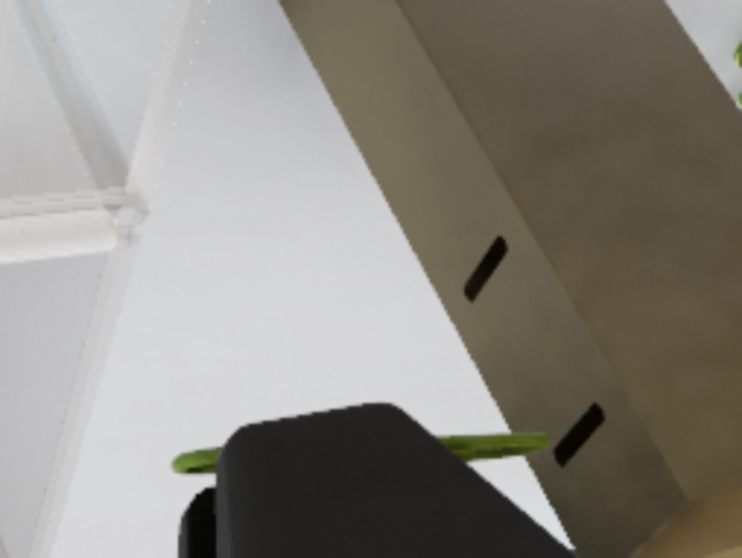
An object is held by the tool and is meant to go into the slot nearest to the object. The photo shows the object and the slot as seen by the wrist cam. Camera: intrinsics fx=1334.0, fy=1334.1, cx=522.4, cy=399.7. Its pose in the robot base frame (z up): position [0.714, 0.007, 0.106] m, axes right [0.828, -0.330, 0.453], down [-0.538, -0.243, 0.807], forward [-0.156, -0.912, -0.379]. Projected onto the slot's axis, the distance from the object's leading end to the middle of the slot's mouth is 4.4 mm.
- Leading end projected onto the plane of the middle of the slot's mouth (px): (580, 436)

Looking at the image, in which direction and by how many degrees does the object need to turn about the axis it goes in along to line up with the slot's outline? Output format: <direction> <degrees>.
counterclockwise 22

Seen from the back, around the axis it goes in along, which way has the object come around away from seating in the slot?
Clockwise

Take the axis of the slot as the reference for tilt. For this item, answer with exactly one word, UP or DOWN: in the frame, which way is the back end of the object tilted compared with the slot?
UP

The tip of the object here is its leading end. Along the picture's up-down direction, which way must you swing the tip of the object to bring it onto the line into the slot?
Upward

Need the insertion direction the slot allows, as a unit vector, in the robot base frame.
[0.63, -0.78, 0.00]

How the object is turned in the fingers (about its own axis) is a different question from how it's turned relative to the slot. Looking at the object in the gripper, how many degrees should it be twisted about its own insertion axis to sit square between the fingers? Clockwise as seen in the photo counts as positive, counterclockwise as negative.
-21°

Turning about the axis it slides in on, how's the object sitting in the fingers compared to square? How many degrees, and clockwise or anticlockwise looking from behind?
21 degrees clockwise

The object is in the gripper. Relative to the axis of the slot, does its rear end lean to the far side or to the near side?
Far side

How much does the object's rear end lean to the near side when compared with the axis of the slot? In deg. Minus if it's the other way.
-3
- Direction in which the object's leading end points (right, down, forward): [0.82, -0.02, 0.57]
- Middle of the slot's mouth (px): (578, 435)
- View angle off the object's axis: 55 degrees

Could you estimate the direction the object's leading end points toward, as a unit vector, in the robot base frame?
[0.61, -0.78, 0.14]
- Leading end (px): (541, 444)
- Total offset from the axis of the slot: 0.2 mm
